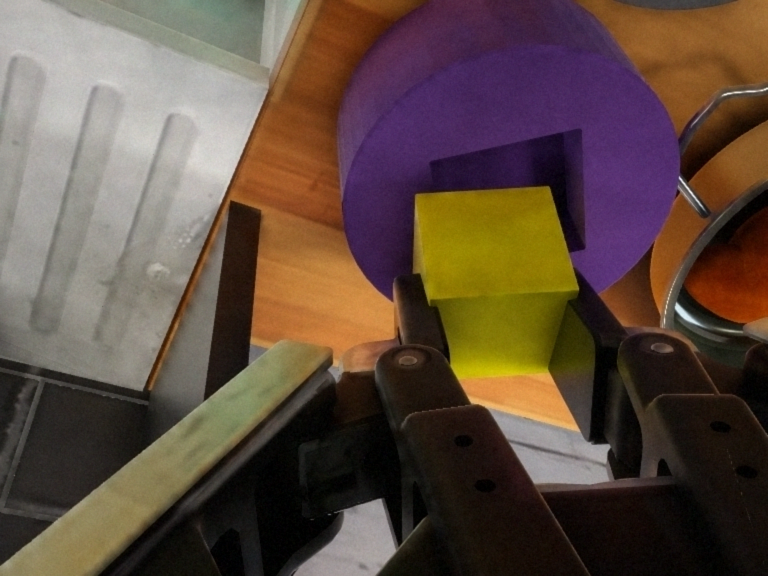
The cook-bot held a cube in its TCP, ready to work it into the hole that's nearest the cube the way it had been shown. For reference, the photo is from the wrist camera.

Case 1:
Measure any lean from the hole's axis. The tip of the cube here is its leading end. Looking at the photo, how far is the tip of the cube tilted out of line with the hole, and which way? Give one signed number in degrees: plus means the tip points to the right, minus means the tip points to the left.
4°
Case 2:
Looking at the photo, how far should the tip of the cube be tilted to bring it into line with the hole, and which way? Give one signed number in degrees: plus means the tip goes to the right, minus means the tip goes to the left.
-4°
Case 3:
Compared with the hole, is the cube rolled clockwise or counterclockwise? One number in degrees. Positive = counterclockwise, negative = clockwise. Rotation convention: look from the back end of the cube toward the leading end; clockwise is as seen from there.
-10
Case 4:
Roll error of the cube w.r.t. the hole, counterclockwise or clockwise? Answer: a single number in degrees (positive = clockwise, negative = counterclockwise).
+10
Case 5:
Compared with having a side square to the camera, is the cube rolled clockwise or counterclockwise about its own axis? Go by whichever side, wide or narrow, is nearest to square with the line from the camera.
Clockwise
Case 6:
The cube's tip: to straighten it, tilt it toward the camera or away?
Away, by 10°.
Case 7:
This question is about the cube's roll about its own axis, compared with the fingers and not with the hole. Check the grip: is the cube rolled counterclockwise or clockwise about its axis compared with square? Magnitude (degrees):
0°
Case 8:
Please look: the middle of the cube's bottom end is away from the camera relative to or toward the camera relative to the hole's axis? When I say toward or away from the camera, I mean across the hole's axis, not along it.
Away
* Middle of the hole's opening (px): (511,207)
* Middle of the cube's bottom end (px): (476,236)
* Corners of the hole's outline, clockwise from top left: (428,161), (581,127), (585,249), (450,277)
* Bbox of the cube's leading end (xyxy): [412, 186, 549, 280]
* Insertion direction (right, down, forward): [-0.08, -0.65, 0.75]
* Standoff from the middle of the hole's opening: 3.4 mm
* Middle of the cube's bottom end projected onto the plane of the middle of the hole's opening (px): (474,227)
